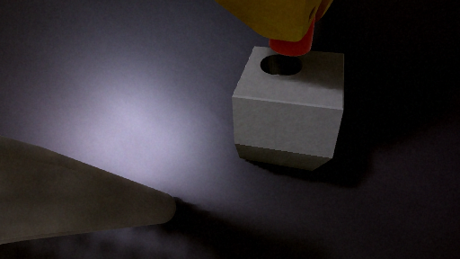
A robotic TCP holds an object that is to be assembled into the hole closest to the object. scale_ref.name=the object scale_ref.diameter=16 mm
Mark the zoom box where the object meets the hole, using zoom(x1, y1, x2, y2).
zoom(230, 20, 330, 120)
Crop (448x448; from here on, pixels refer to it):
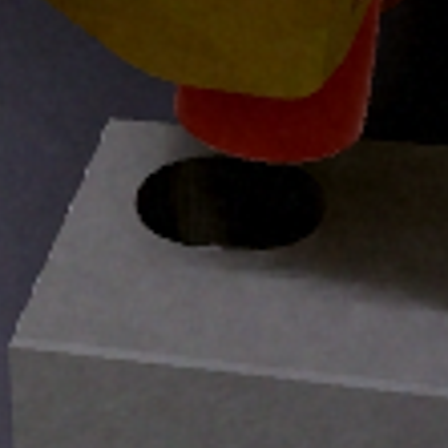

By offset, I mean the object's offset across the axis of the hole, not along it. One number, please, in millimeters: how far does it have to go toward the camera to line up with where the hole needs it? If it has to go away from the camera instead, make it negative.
-3.6 mm

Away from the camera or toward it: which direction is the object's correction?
Away from the camera.

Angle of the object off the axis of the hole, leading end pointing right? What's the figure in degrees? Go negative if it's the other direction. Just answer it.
-4.4

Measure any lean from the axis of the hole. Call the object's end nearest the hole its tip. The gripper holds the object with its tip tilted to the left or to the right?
The tip is tilted to the left.
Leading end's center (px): (267, 118)
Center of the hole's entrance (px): (230, 200)
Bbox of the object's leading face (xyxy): [173, 75, 362, 166]
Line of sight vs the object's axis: 63.0°
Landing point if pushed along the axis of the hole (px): (259, 222)
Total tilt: 4.4°
